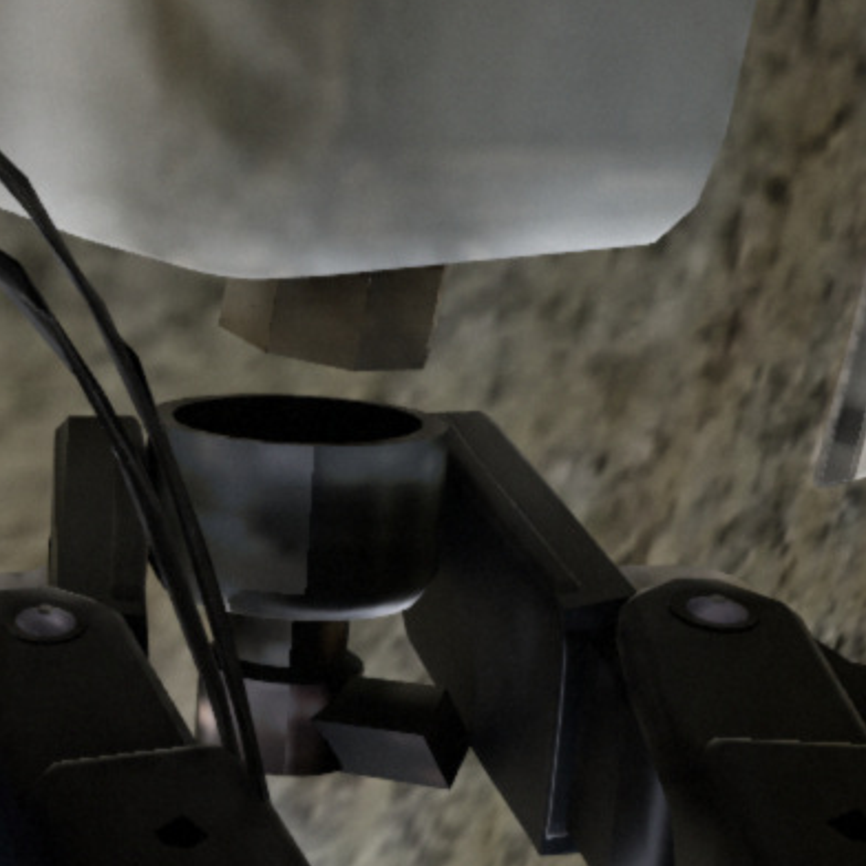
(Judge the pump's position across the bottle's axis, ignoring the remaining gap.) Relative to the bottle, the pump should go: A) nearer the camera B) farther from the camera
B
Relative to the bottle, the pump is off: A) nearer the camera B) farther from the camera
A
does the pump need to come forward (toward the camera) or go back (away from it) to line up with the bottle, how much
back, 11.6 mm
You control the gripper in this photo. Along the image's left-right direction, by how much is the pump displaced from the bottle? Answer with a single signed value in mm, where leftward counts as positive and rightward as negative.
+1.3 mm
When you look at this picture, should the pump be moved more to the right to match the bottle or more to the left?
right
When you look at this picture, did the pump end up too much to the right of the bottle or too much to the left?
left
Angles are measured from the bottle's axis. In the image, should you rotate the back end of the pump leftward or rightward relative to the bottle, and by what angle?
Leftward, 6.5°
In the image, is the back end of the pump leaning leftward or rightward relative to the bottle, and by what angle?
Rightward, 6.5°
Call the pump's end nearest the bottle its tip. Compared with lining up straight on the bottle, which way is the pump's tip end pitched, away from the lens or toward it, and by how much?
Away from the lens, 5.2°
